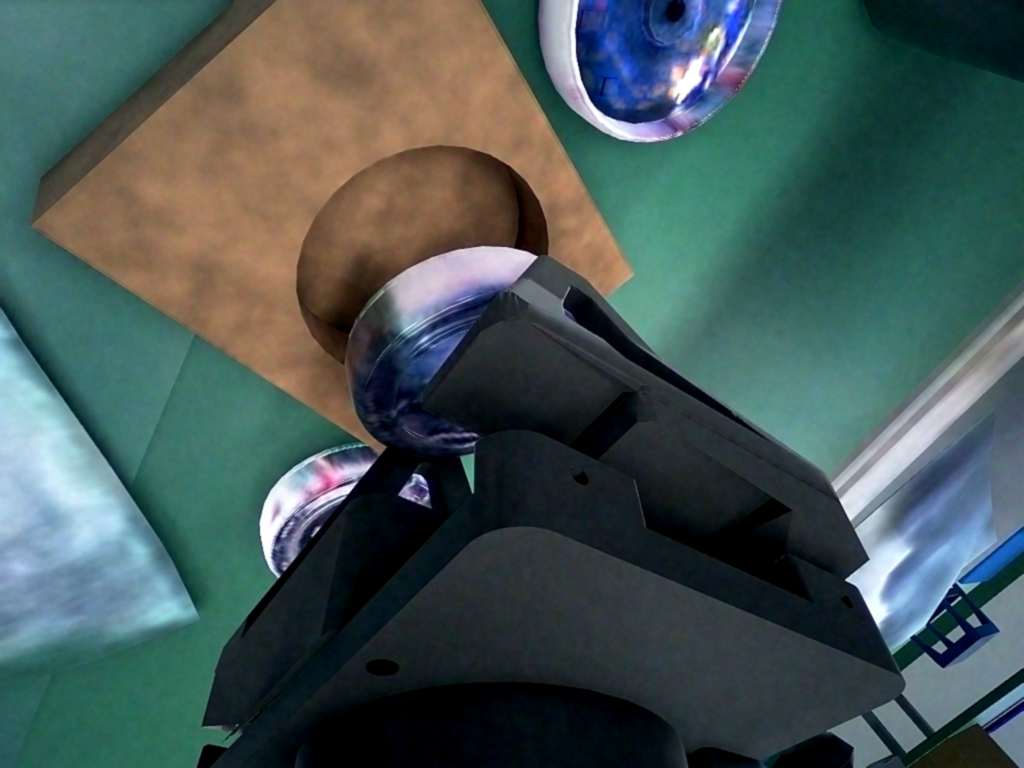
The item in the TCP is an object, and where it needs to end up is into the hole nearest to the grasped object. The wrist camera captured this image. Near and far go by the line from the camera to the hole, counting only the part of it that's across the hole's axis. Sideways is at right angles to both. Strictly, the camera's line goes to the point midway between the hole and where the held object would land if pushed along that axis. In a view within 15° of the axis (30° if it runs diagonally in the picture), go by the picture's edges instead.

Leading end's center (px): [464, 339]
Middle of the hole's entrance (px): [431, 276]
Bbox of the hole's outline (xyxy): [296, 146, 547, 380]
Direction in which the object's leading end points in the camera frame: [-0.32, -0.74, 0.59]
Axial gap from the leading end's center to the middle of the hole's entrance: 8.4 mm
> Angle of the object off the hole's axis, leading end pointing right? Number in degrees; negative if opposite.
8
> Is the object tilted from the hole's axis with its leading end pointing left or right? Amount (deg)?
8° right
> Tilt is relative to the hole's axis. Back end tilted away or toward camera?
away
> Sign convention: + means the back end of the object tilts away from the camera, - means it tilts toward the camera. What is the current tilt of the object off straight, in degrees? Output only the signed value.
+6
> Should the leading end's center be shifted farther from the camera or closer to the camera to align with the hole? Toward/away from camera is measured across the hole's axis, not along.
Closer
